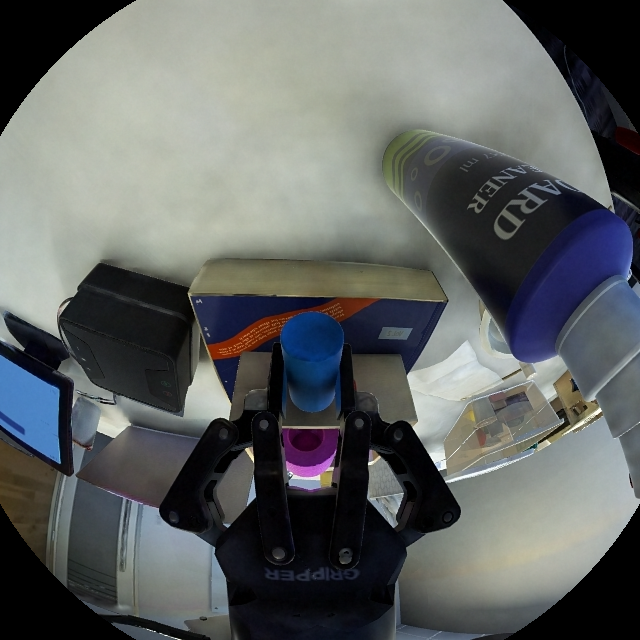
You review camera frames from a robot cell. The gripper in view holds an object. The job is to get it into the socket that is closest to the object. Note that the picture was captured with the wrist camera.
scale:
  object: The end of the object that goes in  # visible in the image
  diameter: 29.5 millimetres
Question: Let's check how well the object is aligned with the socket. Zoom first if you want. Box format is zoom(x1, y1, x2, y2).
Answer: zoom(180, 300, 380, 500)
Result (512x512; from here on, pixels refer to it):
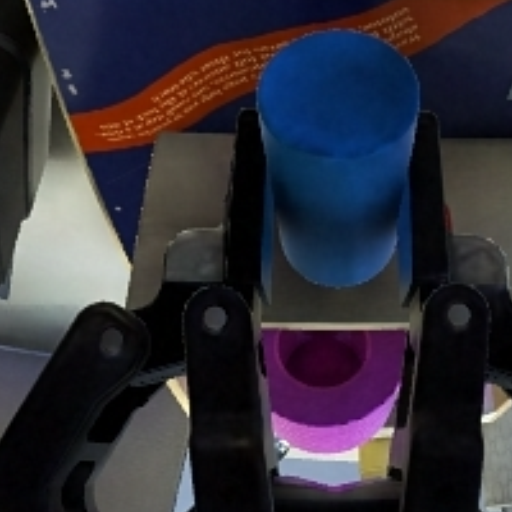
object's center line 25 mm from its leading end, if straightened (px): [339, 180]

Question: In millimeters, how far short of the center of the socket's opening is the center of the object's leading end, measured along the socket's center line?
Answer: Hard to tell from this far: about 68 to 92 mm. A closer look would settle it.
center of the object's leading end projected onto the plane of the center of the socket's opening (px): [337, 332]
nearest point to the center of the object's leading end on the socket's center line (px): [317, 251]

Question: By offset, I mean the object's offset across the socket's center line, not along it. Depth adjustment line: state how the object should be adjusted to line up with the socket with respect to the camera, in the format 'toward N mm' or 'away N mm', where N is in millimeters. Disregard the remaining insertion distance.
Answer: toward 5 mm

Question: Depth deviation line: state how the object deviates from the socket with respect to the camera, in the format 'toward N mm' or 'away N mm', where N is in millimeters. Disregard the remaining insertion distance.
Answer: away 5 mm
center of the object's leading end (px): [338, 234]
